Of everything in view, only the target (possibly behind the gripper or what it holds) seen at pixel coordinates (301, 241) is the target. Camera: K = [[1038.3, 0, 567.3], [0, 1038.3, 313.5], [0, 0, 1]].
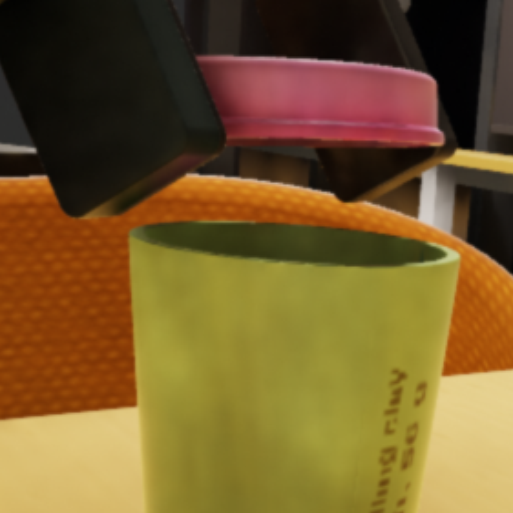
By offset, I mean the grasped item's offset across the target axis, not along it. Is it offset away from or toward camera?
Away
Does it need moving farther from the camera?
No.
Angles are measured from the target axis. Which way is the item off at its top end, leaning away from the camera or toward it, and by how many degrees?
Away from the camera, 3°
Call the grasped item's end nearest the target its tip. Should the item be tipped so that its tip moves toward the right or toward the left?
Its tip should move toward the left.
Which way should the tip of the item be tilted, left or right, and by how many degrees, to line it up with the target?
Left, 5 degrees
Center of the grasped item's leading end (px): (269, 142)
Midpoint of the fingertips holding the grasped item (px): (301, 196)
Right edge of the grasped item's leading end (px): (442, 145)
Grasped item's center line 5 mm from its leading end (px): (268, 106)
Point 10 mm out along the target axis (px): (305, 169)
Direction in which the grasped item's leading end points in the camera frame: [-0.01, 0.99, 0.13]
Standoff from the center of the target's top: 13 mm
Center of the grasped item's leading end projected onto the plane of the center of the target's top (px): (264, 234)
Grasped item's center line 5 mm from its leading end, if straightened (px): (271, 106)
